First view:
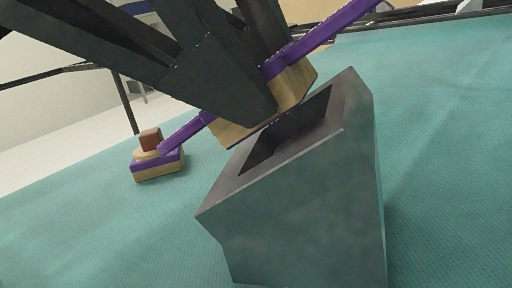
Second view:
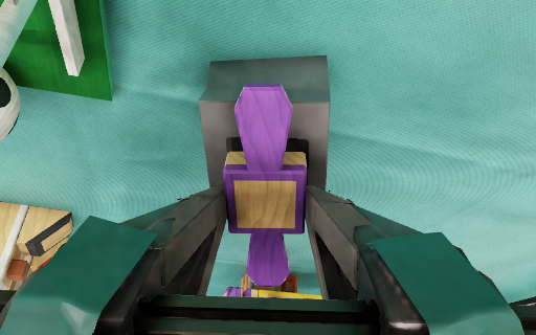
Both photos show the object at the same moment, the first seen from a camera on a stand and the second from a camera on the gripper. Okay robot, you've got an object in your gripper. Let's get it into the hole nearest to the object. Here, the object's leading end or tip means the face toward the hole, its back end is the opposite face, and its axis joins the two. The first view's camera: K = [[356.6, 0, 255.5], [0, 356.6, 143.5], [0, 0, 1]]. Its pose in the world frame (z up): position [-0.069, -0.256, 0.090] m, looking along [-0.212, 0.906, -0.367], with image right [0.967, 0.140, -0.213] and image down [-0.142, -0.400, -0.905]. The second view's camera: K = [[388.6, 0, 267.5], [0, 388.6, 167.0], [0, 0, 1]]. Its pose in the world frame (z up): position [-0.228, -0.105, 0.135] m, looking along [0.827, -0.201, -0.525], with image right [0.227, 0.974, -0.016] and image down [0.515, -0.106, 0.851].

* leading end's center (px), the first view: (274, 112)
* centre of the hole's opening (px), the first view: (286, 128)
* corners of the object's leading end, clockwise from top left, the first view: (255, 117), (320, 75), (301, 105), (224, 152)
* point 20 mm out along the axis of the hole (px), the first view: (249, 83)
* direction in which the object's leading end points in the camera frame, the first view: [0.60, 0.78, 0.17]
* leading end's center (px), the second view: (267, 182)
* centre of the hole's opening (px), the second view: (268, 173)
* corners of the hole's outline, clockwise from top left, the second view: (225, 136), (308, 138), (307, 207), (232, 204)
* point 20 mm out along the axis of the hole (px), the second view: (262, 200)
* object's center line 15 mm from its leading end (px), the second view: (265, 204)
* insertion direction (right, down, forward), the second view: [0.12, -0.52, 0.85]
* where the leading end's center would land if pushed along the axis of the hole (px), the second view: (269, 173)
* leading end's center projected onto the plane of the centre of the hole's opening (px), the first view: (287, 127)

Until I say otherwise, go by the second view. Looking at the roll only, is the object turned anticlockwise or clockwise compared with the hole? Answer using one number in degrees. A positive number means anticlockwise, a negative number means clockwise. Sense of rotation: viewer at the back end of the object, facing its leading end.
-1.0

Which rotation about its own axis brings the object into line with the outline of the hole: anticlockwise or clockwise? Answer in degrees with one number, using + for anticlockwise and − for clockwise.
1.0
